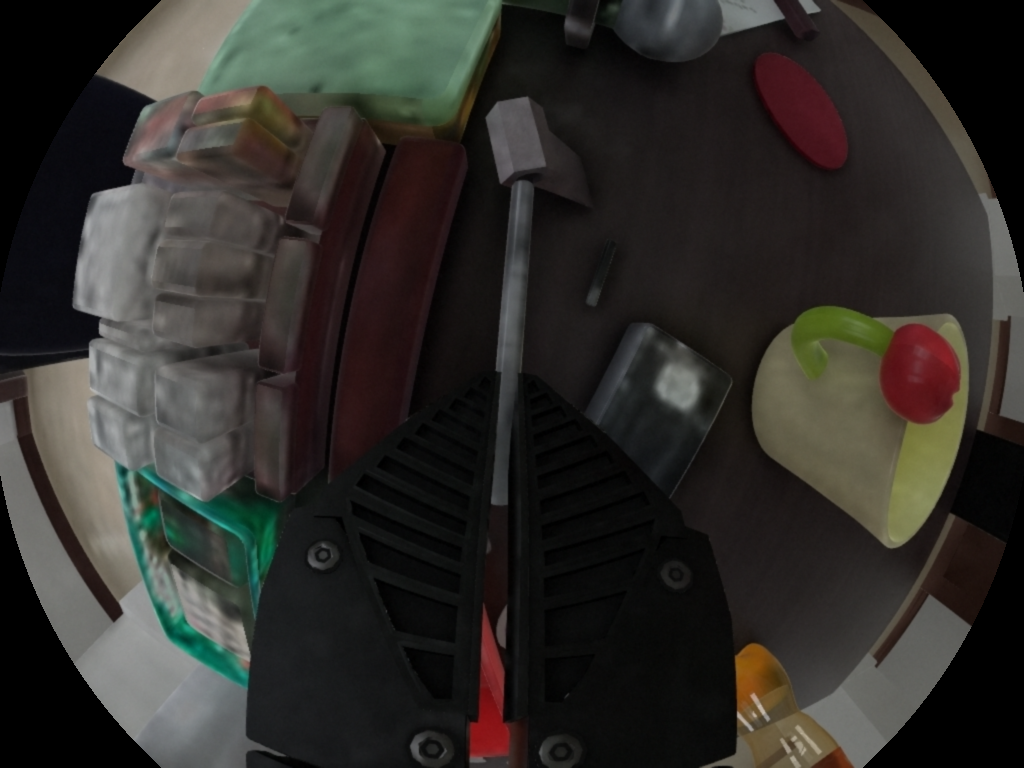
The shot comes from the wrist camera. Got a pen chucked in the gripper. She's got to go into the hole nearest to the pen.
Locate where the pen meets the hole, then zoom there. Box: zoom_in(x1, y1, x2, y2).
zoom_in(460, 120, 600, 260)
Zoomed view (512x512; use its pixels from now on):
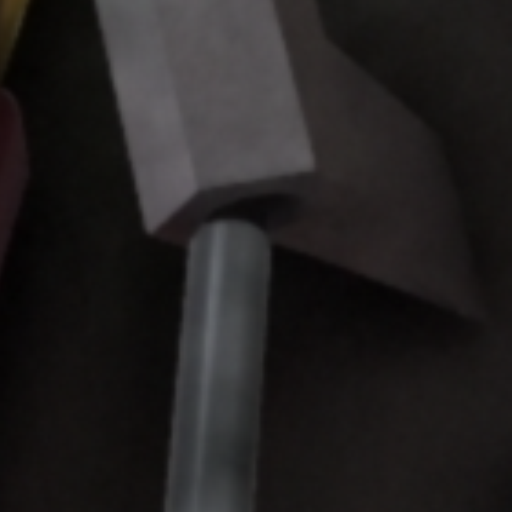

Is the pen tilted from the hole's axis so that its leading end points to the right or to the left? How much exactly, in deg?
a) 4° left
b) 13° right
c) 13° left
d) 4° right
b

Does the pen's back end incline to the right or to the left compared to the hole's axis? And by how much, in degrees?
Left, 13°

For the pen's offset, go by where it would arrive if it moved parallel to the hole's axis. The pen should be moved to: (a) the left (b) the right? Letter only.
b

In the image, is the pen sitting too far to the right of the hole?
No

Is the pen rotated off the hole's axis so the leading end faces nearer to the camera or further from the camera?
Further

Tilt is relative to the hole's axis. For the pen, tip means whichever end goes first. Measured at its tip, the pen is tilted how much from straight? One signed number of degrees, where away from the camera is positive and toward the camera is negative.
+15°

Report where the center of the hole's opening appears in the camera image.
(257, 215)

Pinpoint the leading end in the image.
(230, 237)

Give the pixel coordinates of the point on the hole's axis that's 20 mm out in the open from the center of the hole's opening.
(307, 440)

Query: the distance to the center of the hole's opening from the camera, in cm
11.2 cm

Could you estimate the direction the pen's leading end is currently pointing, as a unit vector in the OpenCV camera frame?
[0.08, -1.00, 0.04]

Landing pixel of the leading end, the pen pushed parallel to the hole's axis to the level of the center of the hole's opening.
(226, 218)

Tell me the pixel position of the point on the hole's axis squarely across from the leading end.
(262, 234)
